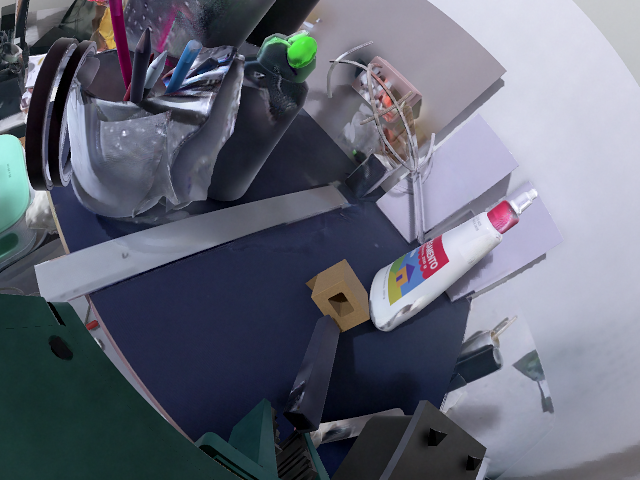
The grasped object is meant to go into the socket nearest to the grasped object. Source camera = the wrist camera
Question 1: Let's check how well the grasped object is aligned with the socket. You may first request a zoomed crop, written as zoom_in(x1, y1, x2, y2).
zoom_in(270, 250, 420, 400)
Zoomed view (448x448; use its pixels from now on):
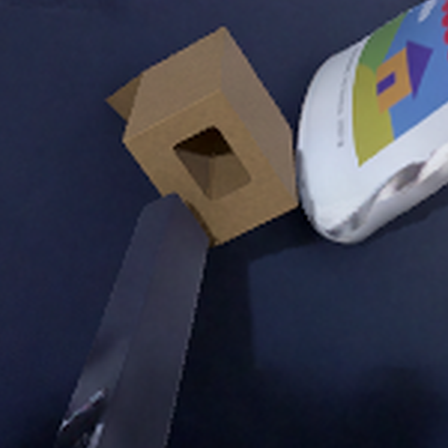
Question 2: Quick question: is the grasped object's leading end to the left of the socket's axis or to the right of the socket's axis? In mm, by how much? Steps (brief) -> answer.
Leading end at (176,223), socket at (212,164)
Gap along the axis ≈ 9.7 mm
Pushed straight in, it lands at (179,201)
Its miss has a component of 28.3 px left
Scale that way ≈ 4.08 px/mm
Offset = 28.3 / 4.08 = 6.9 mm
=> left, 6.9 mm
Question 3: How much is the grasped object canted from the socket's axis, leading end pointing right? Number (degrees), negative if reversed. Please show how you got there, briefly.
Leading end at (176,223)
50 mm back along its center line: (139,353)
If it were straight, that would be at (154,365)
The difference has a component of 16.0 px left
At about 5.36 px/mm, that's 16.0 / 5.36 = 3.0 mm
Its tail end leans asin(3.0 / 50) = 3° that way, so its leading end points right
=> 3
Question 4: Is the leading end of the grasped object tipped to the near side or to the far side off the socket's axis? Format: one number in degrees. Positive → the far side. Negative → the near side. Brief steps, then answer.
If it were straight, the grasped object would be seen about 34° from end-on
It's seen about 31° from end-on
Its tail end leans 34 - 31 = 3° to the near side, so its leading end points to the far side
=> 3
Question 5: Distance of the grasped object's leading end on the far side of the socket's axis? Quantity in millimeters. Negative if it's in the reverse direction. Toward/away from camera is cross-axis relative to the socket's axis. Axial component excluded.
11.8
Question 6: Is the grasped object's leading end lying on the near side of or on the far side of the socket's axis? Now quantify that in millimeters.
far side, 11.8 mm
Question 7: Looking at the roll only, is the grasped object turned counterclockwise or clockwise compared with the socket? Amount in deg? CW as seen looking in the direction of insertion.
0 deg
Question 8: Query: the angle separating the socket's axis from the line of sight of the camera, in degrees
30 deg
